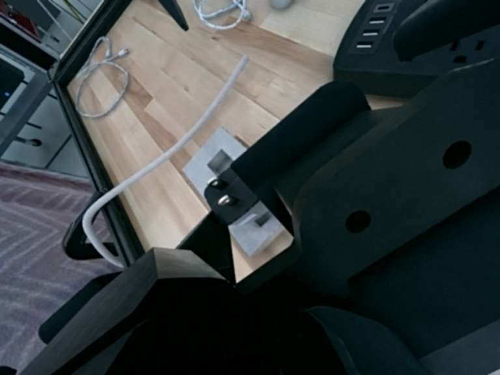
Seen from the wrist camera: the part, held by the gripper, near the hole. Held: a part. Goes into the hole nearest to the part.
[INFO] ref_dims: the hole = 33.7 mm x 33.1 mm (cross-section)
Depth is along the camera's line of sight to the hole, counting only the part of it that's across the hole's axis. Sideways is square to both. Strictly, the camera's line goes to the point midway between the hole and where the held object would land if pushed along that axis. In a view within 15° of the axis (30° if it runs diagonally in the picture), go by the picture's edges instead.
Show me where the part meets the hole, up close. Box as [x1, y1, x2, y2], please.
[180, 160, 310, 290]
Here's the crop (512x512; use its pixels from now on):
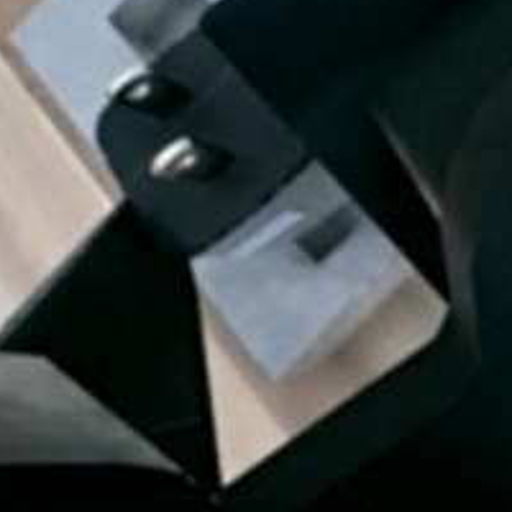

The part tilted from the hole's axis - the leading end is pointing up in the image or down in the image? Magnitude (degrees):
2 deg up

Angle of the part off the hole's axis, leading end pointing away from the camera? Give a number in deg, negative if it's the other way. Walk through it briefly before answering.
If it were straight, the part would be seen about 23° from end-on
It's seen about 20° from end-on
Its tail end leans 23 - 20 = 3° toward the camera, so its leading end points away from the camera
Answer: 3

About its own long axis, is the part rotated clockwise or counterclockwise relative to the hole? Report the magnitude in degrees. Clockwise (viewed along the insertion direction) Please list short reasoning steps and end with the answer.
Across its leading end, its midline runs from (221, 207) to (338, 113)
Matched to the hole, that would run from (227, 215) to (331, 106)
So it's rolled about 8° clockwise
Answer: 8 deg clockwise
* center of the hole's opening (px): (309, 171)
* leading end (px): (278, 161)
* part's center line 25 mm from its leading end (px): (230, 146)
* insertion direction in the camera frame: [0.36, 0.23, 0.91]
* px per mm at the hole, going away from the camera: 4.2
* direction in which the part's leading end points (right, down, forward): [0.33, 0.18, 0.93]
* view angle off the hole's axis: 20 deg
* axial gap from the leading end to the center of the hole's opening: 13.0 mm
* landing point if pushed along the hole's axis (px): (299, 170)
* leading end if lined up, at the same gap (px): (289, 162)
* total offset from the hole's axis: 2.3 mm
